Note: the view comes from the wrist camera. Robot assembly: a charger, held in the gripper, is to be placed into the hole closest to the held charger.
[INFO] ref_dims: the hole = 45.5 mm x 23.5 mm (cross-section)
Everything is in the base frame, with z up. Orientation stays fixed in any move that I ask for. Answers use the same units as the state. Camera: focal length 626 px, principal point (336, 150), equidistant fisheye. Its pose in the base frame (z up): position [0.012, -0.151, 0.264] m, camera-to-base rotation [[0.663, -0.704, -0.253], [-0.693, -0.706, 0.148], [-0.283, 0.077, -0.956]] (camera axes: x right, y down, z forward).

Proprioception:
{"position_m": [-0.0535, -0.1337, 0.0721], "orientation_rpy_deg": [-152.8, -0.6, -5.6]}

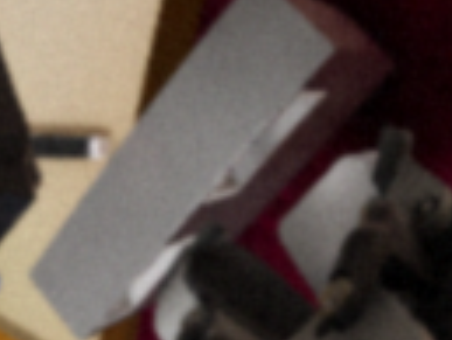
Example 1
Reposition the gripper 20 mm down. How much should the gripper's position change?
[0.0000, 0.0000, -0.0200]
